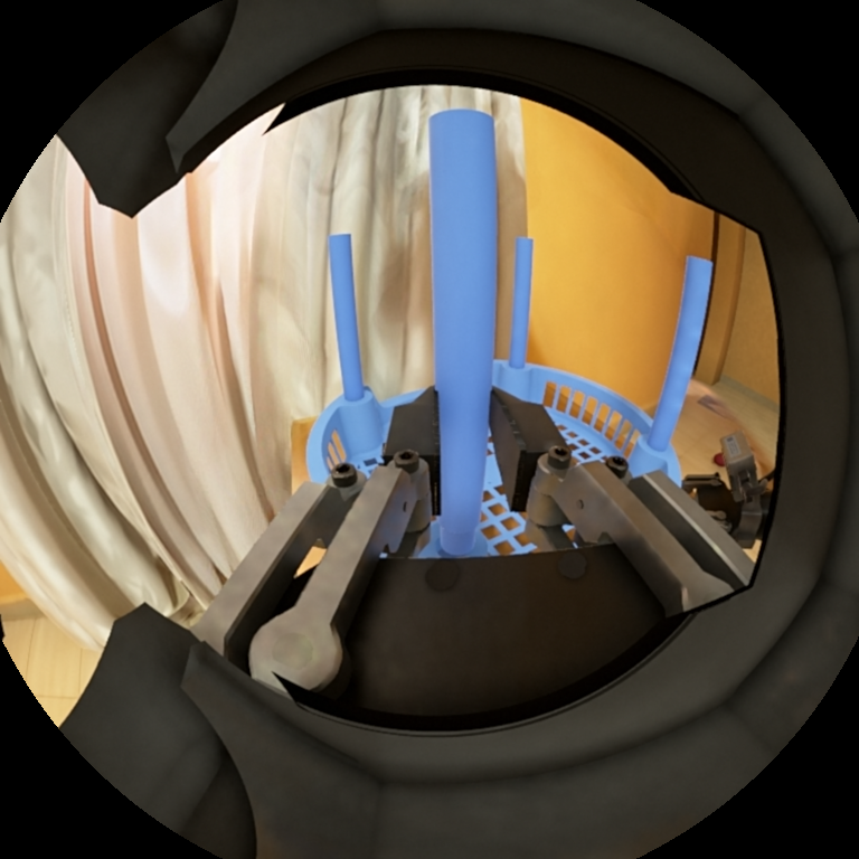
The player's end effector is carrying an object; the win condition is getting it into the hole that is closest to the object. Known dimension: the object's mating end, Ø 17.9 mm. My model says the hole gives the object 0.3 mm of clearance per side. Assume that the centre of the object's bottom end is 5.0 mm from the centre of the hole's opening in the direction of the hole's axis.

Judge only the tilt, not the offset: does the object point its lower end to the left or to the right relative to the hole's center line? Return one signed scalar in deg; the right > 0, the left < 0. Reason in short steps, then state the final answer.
Lower end at [457, 543]
50 mm back along its center line: [460, 469]
If it were straight, that would be at [462, 468]
The difference has a component of 1.1 px to the left
At about 2.32 px/mm, that's 1.1 / 2.32 = 0.5 mm
Its tail end leans asin(0.5 / 50) = 1° that way, so its lower end points to the right
=> 1
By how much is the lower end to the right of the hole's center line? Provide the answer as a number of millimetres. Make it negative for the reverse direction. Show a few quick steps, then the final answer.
Lower end at [457, 543], hole at [451, 545]
Gap along the axis ≈ 5.0 mm
Pushed straight in, it lands at [457, 548]
Its miss has a component of 5.3 px to the right
Scale that way ≈ 1.85 px/mm
Offset = 5.3 / 1.85 = 2.9 mm
=> 2.9
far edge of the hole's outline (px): [452, 533]
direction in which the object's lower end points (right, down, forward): [0.03, 0.86, 0.51]
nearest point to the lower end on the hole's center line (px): [452, 540]
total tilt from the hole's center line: 1°
